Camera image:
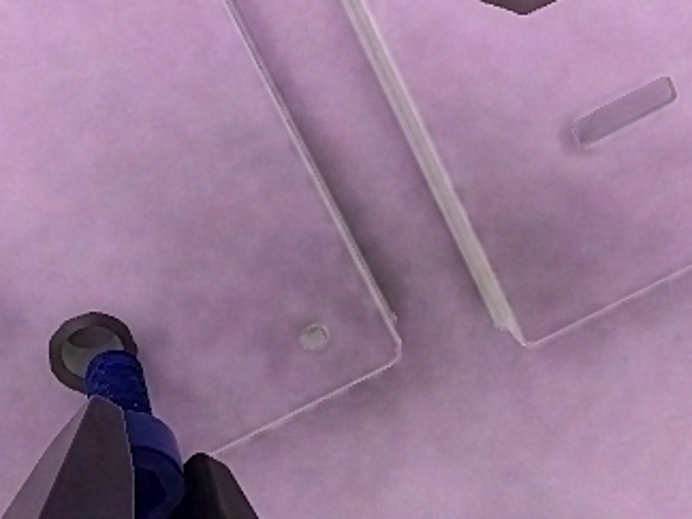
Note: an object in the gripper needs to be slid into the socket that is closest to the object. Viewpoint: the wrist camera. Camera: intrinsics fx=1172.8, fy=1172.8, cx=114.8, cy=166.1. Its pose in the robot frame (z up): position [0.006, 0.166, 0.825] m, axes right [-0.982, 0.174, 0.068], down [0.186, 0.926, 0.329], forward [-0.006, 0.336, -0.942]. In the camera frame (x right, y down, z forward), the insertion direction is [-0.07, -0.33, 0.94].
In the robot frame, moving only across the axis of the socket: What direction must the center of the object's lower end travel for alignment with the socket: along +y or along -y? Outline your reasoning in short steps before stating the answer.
Move right ≈ -2.7 mm, along [-1.00, 0.07, 0.00]
Move to the far side ≈ -2.9 mm, along [0.07, 1.00, 0.00]
y: -2.7 × 0.07 + -2.9 × 1.0 = -3.1 mm
Answer: -y
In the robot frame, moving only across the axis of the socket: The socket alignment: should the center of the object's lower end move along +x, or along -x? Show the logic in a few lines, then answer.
Move right ≈ -2.7 mm, along [-1.00, 0.07, 0.00]
Move to the far side ≈ -2.9 mm, along [0.07, 1.00, 0.00]
x: -2.7 × -1.0 + -2.9 × 0.07 = 2.5 mm
Answer: +x
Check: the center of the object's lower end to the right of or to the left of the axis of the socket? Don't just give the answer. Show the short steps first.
Leading end at (113, 373), socket at (92, 354)
Gap along the axis ≈ 1.0 mm
Pushed straight in, it lands at (113, 369)
Its miss has a component of 18.9 px right
Scale that way ≈ 7.03 px/mm
Offset = 18.9 / 7.03 = 2.7 mm
Answer: right
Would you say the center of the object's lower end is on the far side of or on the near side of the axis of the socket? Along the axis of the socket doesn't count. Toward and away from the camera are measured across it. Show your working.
Leading end at (113, 373), socket at (92, 354)
Gap along the axis ≈ 1.0 mm
Pushed straight in, it lands at (113, 369)
Its miss has a component of 18.1 px to the far side
Scale that way ≈ 6.24 px/mm
Offset = 18.1 / 6.24 = 2.9 mm
Answer: far side
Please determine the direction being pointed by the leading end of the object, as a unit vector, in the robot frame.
[0.00, 0.00, -1.00]
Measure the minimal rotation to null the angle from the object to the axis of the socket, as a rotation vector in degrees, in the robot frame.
[0, 0, 0]
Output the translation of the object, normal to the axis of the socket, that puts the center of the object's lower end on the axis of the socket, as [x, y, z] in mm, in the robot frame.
[2.5, -3.1, 0.0]
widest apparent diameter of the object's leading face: 58 px
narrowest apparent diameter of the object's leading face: 52 px
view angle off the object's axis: 29°
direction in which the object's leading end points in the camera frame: [-0.07, -0.33, 0.94]
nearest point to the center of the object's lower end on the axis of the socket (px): (92, 357)
